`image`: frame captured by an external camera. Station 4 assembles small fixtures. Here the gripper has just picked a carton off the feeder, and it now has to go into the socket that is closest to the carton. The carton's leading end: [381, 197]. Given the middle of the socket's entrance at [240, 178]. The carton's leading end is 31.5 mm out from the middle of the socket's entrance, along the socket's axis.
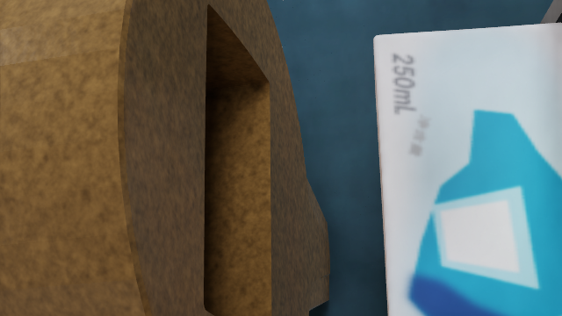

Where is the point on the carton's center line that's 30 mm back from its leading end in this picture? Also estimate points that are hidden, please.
[516, 189]
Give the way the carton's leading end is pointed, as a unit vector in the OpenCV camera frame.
[-0.99, 0.06, 0.09]
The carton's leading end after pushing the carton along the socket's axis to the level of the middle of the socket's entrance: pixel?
[248, 210]
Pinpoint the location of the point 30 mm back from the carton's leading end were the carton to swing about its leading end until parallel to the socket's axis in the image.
[517, 183]
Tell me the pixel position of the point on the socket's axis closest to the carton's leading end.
[375, 163]
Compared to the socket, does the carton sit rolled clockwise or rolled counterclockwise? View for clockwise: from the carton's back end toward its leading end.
Counterclockwise
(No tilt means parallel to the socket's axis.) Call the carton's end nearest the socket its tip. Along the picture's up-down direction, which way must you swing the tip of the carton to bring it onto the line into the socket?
Downward
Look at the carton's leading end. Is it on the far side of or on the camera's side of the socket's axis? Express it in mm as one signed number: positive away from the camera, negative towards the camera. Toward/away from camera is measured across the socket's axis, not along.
3.2
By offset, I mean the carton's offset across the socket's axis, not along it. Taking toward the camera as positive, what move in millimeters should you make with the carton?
3.2 mm
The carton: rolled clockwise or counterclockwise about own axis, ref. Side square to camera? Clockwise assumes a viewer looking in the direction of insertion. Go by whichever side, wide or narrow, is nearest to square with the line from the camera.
Clockwise
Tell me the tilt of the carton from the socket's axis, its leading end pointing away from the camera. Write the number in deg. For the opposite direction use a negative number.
-10.4
